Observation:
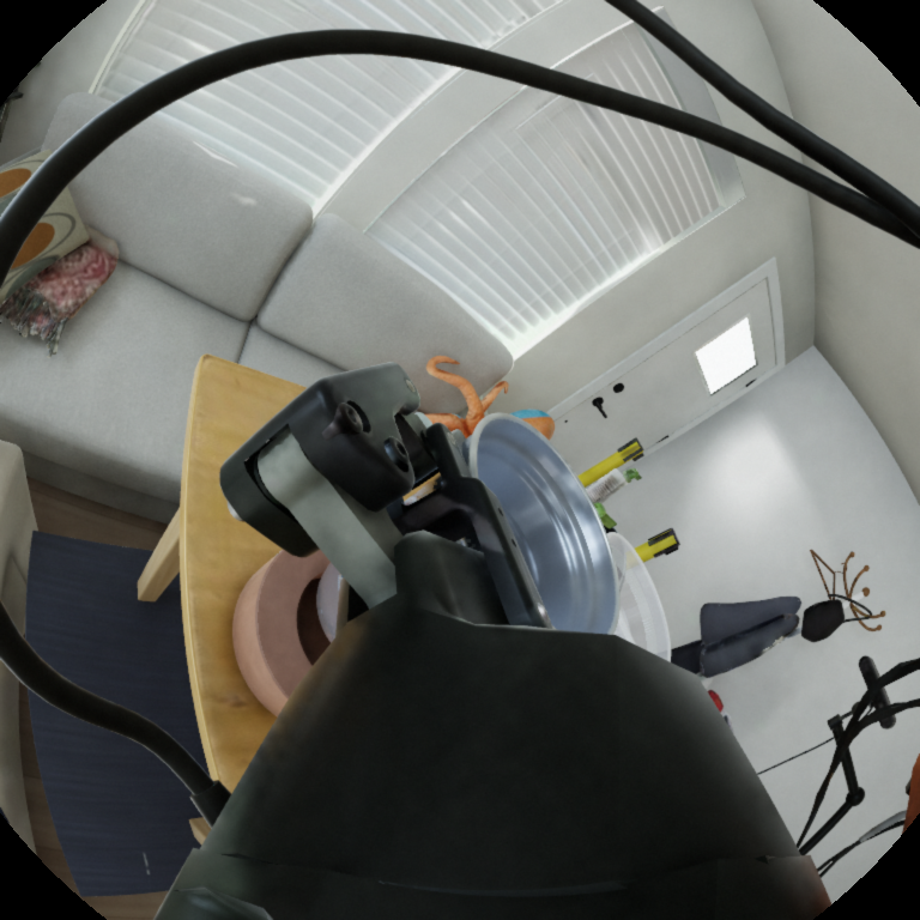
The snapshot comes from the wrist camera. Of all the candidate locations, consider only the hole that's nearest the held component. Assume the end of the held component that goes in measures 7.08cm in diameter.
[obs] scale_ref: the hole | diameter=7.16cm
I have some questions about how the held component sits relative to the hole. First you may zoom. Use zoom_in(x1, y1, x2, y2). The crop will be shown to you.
zoom_in(210, 380, 600, 770)
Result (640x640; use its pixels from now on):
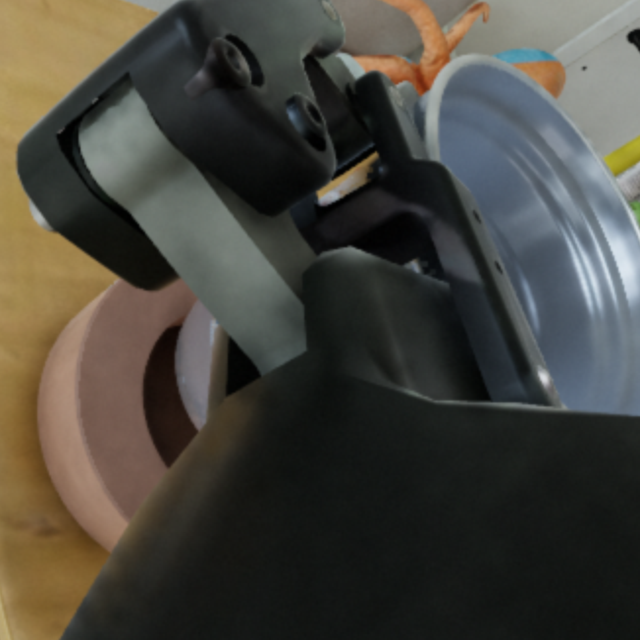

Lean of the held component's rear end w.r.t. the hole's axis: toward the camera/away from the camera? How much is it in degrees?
Toward, 1°

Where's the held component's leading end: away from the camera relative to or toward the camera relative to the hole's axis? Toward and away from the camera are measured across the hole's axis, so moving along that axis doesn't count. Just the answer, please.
Away

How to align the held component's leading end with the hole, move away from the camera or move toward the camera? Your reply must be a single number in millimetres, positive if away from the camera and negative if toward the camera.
-9.4

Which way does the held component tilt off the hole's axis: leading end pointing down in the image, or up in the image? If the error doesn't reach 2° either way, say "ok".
ok

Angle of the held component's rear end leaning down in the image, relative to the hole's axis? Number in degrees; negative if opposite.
+1

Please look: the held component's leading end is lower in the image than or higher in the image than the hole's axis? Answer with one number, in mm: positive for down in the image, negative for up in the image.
-7.2

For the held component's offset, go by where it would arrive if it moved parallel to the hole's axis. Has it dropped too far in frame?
No
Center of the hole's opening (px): (239, 407)
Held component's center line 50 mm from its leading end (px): (358, 336)
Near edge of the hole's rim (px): (153, 442)
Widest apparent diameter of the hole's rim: 213 px
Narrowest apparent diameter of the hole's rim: 170 px
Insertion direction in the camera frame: [-0.72, 0.50, 0.48]
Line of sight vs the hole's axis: 36°
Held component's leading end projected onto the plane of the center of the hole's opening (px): (251, 380)
